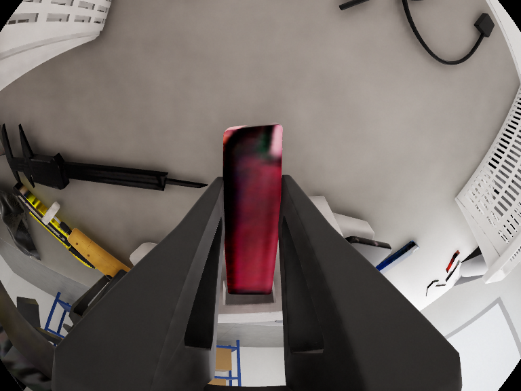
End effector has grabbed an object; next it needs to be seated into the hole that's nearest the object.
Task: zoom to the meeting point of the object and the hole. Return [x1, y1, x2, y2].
[130, 100, 370, 340]
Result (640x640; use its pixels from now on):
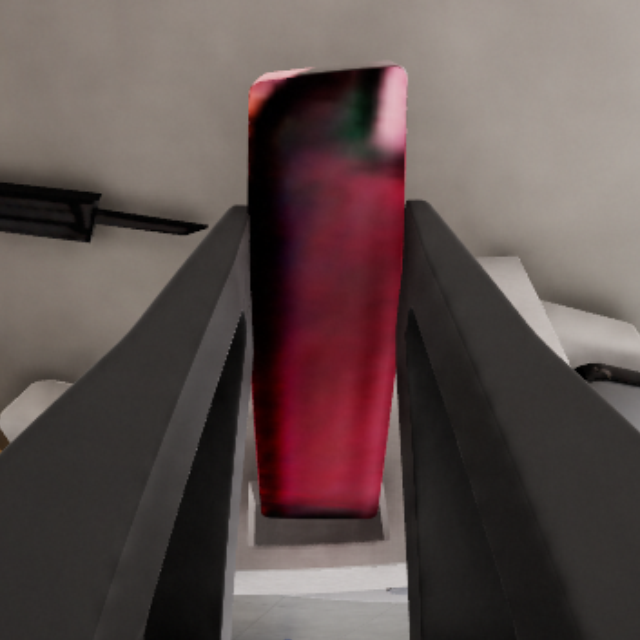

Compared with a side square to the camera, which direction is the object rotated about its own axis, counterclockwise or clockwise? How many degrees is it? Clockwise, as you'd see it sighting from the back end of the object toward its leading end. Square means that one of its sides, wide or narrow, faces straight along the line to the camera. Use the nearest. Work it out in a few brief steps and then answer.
Across its leading end, its midline runs from (263, 501) to (375, 502)
Square to the camera, that would run from (263, 502) to (375, 502)
So it's rolled about 0°
=> 0°

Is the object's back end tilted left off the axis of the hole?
No

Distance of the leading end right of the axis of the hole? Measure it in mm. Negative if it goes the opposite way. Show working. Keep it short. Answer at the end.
Leading end at (319, 503), hole at (317, 511)
Gap along the axis ≈ 3.3 mm
Pushed straight in, it lands at (319, 510)
Its miss has a component of 2.4 px right
Scale that way ≈ 4.89 px/mm
Offset = 2.4 / 4.89 = 0.5 mm
=> +0.5

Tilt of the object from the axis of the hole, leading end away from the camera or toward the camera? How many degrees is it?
14° toward
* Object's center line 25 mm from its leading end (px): (318, 409)
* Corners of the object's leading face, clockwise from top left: (265, 484), (373, 485), (376, 520), (261, 520)
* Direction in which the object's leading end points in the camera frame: [-0.03, 0.92, 0.40]
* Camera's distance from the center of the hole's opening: 12.0 cm
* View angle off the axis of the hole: 27°
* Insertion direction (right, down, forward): [-0.02, 0.80, 0.61]
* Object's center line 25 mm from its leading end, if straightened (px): (315, 434)
